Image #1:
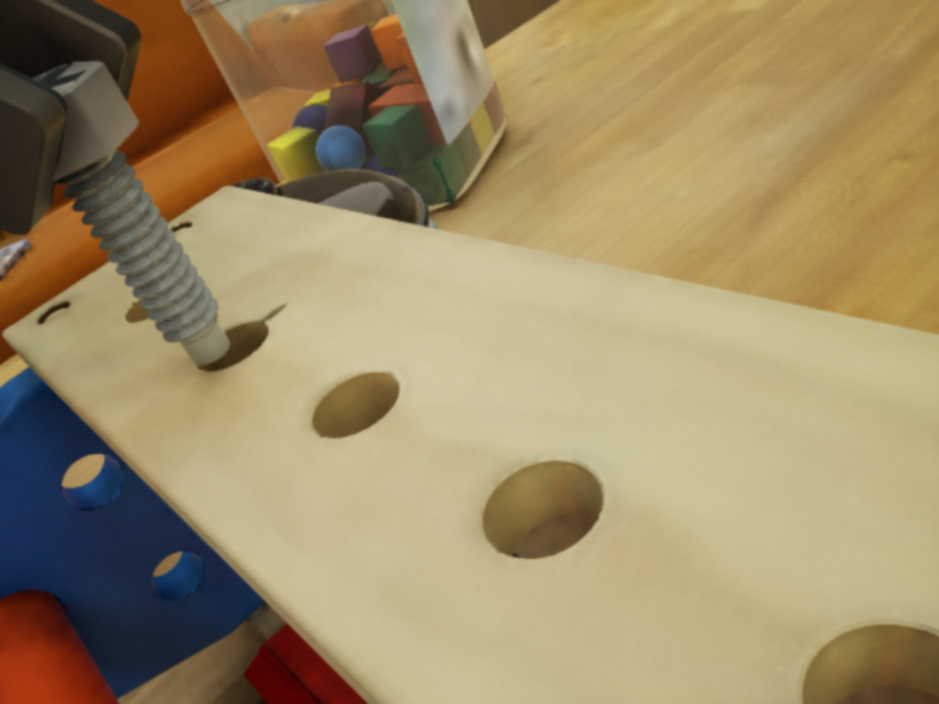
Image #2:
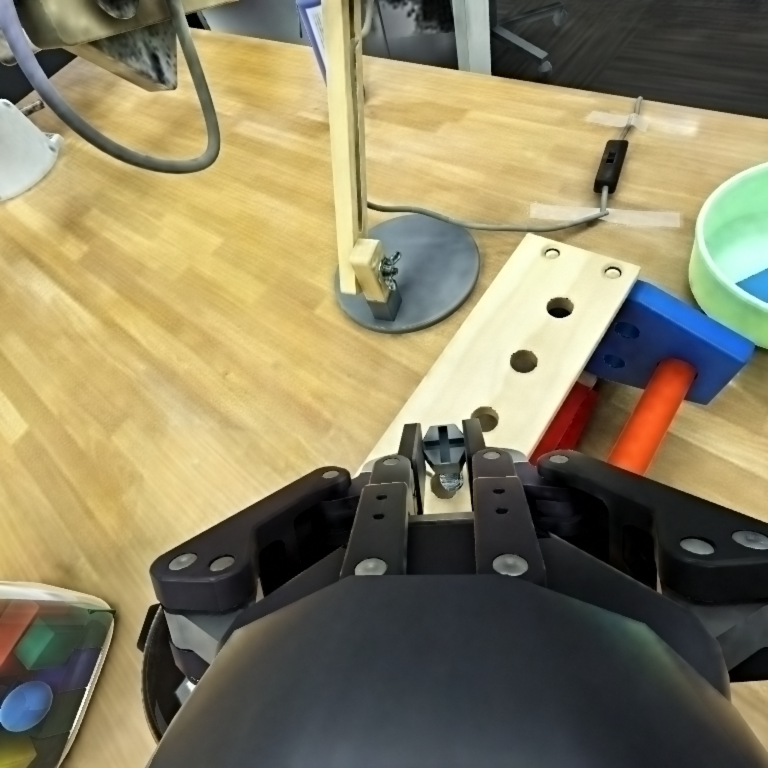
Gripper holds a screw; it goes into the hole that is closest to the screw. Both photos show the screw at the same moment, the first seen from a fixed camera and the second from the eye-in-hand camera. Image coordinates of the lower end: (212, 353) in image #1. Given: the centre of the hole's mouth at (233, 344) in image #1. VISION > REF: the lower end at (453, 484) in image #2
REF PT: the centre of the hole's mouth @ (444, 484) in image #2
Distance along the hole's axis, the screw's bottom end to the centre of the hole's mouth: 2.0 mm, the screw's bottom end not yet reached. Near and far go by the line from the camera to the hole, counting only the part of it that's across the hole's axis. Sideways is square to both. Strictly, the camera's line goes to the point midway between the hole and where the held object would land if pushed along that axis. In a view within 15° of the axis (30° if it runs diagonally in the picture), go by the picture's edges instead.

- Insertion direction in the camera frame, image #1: [0.34, 0.76, 0.56]
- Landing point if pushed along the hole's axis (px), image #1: (218, 361)
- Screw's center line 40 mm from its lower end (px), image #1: (83, 158)
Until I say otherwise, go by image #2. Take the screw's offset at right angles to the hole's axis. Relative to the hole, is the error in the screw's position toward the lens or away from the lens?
Toward the lens
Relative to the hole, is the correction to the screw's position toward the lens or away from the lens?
Away from the lens
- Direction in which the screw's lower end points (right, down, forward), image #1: [0.29, 0.74, 0.61]
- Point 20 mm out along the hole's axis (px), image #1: (174, 256)
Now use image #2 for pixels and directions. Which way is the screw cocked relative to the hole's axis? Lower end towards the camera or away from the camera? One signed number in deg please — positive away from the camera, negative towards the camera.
-2.3
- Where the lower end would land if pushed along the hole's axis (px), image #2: (453, 485)
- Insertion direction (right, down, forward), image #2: [0.25, 0.45, 0.86]
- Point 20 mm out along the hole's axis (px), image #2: (439, 473)
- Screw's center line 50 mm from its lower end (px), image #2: (444, 445)
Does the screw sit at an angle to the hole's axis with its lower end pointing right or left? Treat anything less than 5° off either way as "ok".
ok
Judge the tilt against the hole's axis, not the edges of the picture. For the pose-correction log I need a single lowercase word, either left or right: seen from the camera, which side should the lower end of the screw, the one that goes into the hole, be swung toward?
right
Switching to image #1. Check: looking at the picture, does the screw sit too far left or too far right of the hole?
Too far left
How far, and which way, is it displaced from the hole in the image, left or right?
3.9 mm left
